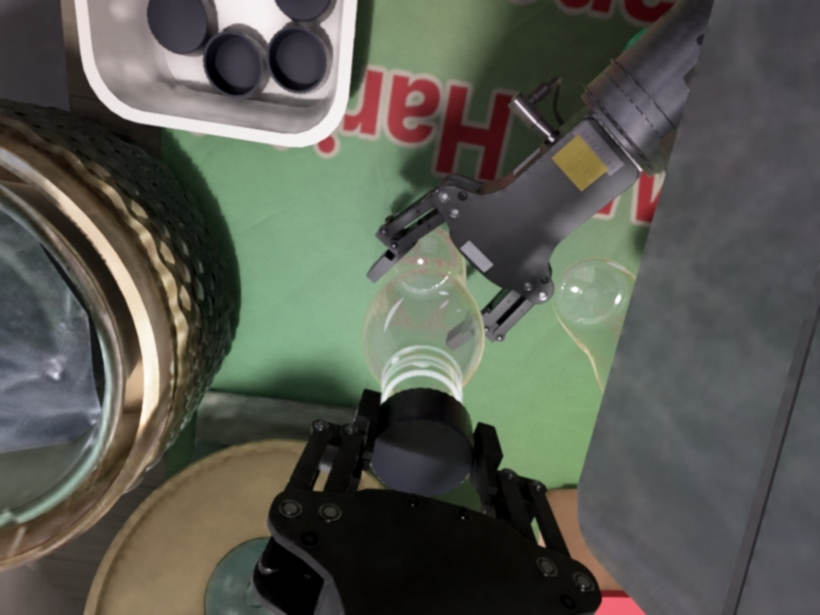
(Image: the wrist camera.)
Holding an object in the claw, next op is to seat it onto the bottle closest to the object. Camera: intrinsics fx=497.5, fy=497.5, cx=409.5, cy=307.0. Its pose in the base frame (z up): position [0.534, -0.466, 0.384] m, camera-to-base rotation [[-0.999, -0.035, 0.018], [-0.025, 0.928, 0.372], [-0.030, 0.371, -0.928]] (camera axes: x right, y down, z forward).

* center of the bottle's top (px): (421, 407)
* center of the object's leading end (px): (422, 427)
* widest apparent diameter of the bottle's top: 81 px
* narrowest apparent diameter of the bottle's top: 69 px
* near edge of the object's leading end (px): (423, 387)
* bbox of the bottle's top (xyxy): [381, 371, 462, 440]
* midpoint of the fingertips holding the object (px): (424, 426)
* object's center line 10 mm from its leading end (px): (421, 445)
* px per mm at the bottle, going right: 2.4
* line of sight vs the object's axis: 40.7°
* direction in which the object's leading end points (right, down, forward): [0.06, -0.45, 0.89]
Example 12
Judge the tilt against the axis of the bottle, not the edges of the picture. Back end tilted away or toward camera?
away
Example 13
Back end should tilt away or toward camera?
toward
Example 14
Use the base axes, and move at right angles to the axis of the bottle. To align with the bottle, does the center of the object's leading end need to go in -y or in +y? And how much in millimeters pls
6.0 mm -y
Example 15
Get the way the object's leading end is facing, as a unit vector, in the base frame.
[-0.02, -0.09, -1.00]
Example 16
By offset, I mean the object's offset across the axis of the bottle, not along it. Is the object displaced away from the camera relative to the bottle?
Yes
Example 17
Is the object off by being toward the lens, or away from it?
Away from the lens, 6.1 mm.
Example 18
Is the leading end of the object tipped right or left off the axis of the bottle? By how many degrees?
1.5° right
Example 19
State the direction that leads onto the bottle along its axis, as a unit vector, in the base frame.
[0.00, 0.00, -1.00]
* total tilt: 5.5°
